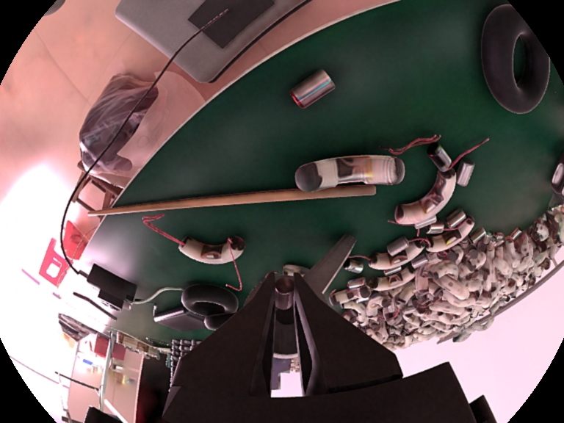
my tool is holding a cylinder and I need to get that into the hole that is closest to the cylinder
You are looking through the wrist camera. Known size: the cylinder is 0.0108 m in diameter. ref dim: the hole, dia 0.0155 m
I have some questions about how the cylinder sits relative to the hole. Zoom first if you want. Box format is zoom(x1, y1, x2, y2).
zoom(250, 260, 350, 360)
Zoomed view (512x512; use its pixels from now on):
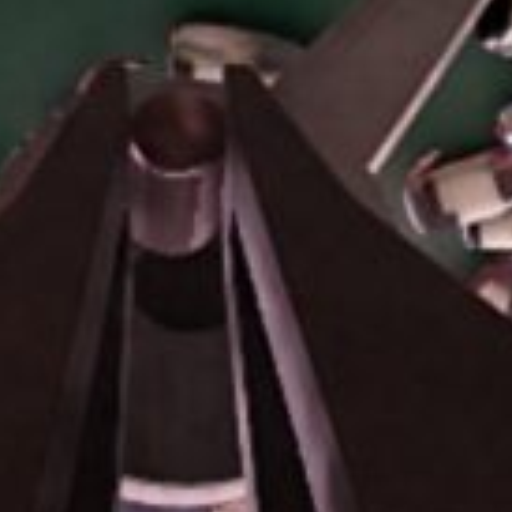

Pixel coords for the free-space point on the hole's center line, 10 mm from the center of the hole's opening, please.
(195, 242)

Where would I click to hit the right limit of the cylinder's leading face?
(217, 223)

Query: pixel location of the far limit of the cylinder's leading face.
(178, 178)

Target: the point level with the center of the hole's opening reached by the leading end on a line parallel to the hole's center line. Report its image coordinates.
(169, 227)

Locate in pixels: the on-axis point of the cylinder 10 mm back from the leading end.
(176, 171)

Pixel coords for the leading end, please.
(171, 216)

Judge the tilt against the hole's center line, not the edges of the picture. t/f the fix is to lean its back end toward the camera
true

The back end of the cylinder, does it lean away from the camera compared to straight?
Yes

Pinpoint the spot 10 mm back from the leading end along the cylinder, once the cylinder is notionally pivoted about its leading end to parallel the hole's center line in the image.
(176, 183)

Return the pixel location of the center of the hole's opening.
(189, 270)

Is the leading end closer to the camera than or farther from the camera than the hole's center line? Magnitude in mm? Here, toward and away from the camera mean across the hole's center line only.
5.0 mm farther

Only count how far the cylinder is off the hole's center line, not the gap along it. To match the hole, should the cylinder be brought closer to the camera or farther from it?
Closer

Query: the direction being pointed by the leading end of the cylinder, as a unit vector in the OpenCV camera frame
[-0.05, 0.81, 0.58]

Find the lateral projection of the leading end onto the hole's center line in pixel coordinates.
(191, 259)
